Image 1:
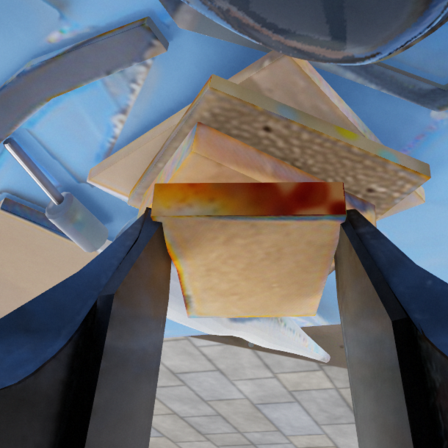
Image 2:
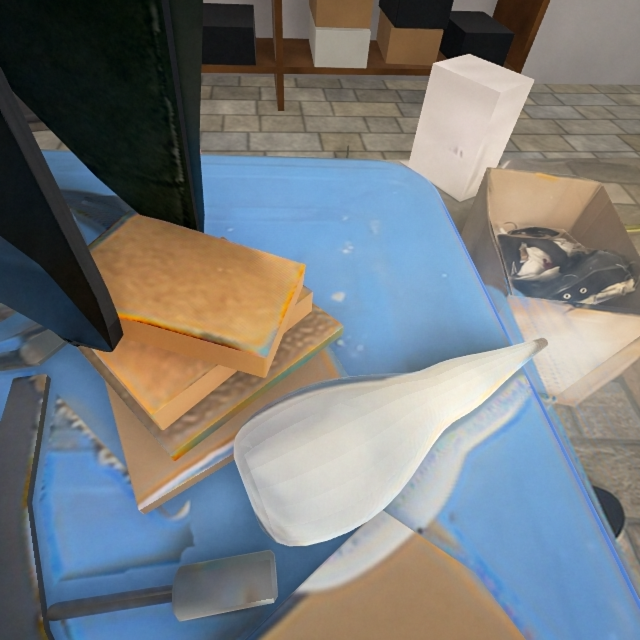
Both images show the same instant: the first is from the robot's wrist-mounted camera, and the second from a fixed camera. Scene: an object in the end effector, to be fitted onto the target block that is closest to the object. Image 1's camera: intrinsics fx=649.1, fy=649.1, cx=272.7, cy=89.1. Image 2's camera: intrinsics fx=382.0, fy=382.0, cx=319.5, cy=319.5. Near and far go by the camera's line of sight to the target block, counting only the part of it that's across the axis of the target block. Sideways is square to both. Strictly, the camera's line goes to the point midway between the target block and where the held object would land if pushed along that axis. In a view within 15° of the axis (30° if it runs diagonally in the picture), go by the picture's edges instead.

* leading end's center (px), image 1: (250, 243)
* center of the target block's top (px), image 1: (259, 228)
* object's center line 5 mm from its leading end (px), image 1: (250, 262)
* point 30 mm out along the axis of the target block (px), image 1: (248, 346)
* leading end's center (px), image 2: (188, 298)
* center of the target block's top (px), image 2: (203, 309)
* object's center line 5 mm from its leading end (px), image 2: (186, 284)
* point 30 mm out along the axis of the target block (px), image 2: (176, 220)
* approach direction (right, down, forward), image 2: [-0.05, 0.63, 0.78]
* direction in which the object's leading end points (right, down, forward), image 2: [-0.14, 0.67, 0.73]
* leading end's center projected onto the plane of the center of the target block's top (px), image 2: (192, 312)
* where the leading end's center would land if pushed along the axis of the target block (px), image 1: (252, 222)
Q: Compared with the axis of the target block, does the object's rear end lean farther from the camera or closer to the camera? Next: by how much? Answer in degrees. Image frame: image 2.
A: 1.5 degrees farther
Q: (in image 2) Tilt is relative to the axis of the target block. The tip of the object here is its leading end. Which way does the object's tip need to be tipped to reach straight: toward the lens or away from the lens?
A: Away from the lens, by 1.5°.
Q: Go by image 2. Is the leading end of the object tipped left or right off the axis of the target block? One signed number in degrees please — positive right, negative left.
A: -6.4
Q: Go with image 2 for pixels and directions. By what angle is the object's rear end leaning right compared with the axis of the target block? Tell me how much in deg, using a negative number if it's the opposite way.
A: 6.4
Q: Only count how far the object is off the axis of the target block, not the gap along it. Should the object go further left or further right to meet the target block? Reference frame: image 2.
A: right
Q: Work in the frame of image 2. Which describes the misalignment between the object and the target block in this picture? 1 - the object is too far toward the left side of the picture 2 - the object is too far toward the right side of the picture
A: 1
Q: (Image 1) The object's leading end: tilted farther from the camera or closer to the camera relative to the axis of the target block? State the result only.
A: closer
